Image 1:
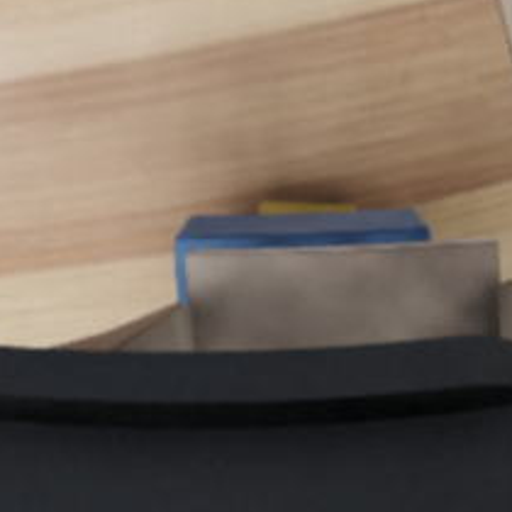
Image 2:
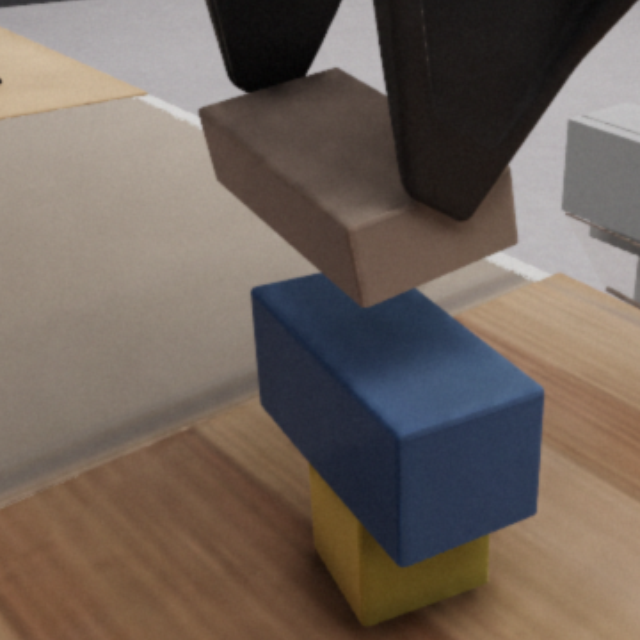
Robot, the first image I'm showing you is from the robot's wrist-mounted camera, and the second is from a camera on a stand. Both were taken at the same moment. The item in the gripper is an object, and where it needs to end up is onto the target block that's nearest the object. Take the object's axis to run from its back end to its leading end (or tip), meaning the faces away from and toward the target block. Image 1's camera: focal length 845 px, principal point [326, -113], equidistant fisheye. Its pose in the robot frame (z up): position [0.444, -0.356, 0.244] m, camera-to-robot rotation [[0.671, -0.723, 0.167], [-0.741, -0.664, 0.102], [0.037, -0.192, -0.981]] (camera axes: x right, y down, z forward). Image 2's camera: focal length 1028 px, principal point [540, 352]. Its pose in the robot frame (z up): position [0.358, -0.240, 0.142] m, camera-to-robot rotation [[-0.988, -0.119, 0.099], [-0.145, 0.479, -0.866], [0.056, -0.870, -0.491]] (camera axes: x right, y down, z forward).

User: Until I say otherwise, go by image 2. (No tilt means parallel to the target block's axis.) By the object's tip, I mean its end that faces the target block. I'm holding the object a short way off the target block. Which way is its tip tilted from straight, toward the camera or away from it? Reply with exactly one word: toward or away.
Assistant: away

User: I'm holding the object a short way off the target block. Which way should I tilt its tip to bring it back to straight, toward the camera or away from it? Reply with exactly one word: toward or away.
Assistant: toward

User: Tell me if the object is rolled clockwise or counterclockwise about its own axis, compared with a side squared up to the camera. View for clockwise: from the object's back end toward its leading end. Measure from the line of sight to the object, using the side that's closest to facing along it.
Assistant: counterclockwise
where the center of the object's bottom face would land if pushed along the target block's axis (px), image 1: [338, 285]
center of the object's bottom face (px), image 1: [344, 312]
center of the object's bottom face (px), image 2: [355, 208]
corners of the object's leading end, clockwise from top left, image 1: [194, 248], [486, 236], [491, 367], [199, 380]
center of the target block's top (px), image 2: [387, 332]
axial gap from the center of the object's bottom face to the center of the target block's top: 21.0 mm
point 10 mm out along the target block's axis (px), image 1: [305, 305]
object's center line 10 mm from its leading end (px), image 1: [346, 319]
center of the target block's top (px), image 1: [304, 293]
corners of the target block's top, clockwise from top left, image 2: [246, 286], [380, 256], [549, 385], [397, 435]

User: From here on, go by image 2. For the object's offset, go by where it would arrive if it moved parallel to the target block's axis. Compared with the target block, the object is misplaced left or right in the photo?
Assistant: Left

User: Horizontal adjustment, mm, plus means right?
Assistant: 4.8 mm
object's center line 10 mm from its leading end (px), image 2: [344, 154]
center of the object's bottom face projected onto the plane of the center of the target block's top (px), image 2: [359, 316]
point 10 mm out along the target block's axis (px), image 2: [386, 281]

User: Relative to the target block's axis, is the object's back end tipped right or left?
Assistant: left

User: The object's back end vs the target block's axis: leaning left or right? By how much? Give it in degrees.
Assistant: left, 9°
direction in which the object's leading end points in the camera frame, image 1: [-0.02, 0.36, 0.93]

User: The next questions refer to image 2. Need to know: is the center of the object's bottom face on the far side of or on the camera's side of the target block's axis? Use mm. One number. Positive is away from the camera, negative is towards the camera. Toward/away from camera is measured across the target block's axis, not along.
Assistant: 6.1
